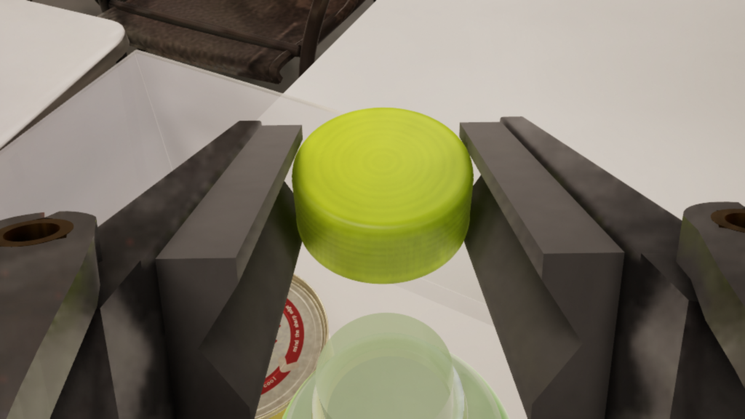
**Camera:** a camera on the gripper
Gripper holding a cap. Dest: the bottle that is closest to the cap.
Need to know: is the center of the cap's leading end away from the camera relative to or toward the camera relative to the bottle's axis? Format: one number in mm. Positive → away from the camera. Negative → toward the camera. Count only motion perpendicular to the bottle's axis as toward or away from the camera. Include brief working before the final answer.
Leading end at [382, 213], bottle at [384, 371]
Gap along the axis ≈ 23.1 mm
Pushed straight on, it lands at [389, 288]
Its miss has a component of 81.5 px away from the camera
Scale that way ≈ 4.45 px/mm
Offset = 81.5 / 4.45 = 18.3 mm
So: 18.3

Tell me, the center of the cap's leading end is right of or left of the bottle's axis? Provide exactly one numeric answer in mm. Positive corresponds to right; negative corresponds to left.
2.9

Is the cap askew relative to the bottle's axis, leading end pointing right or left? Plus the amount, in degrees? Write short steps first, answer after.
Leading end at [382, 213]
10 mm back along its center line: [382, 174]
If it were straight, that would be at [379, 174]
The difference has a component of 3.4 px right
At about 6.02 px/mm, that's 3.4 / 6.02 = 0.6 mm
Its top leans asin(0.6 / 10) = 3° that way, so its leading end points left
So: left, 3 degrees

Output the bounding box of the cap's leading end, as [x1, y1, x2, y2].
[296, 154, 469, 284]

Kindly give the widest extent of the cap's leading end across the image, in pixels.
172 px

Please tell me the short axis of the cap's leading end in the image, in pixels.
129 px

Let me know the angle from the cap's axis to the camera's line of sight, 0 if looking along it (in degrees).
41 degrees

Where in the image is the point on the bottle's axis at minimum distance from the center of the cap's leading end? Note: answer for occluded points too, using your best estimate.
[375, 301]
